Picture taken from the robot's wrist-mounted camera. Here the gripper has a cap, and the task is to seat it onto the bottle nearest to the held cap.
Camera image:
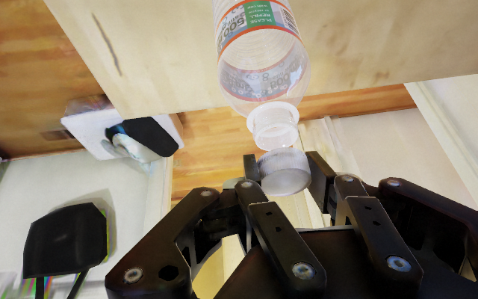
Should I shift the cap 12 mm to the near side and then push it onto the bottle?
No. Swing the cap's tail end 5° to the far side, pivoting on its leading end. Then make that move, and push it straight on.
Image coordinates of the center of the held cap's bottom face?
(281, 163)
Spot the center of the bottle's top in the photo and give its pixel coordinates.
(276, 139)
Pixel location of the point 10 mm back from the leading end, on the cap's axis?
(284, 176)
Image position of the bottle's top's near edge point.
(273, 125)
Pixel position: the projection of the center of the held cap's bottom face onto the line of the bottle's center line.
(279, 152)
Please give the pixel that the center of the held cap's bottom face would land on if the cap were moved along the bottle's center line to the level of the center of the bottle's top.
(278, 150)
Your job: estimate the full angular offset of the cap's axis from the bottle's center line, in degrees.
5°
